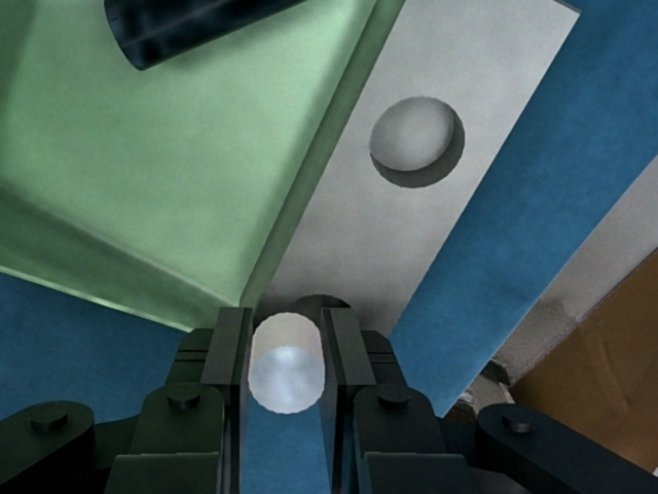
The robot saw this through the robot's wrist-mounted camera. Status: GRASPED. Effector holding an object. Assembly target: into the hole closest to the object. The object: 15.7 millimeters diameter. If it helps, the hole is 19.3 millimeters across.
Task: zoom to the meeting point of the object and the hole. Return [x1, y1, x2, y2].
[130, 230, 360, 460]
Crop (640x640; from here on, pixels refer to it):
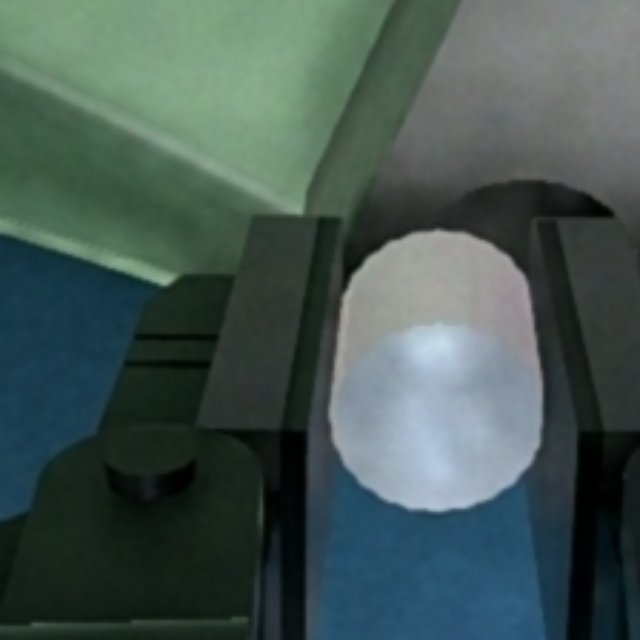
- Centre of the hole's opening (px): (523, 278)
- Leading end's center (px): (438, 319)
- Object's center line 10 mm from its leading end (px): (438, 378)
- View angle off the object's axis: 26.3°
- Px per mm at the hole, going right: 12.0
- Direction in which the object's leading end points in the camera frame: [-0.06, -0.31, 0.95]
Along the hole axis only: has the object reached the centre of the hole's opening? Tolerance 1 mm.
No
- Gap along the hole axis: 5.6 mm
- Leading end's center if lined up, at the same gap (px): (526, 318)
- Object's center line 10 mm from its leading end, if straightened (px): (439, 398)
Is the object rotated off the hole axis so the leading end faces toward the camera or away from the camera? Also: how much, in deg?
10.3° away
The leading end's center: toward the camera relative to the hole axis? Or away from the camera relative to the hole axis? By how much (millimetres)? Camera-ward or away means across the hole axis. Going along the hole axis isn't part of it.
0.4 mm toward
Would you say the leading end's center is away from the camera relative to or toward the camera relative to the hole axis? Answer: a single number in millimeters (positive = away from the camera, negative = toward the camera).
-0.4
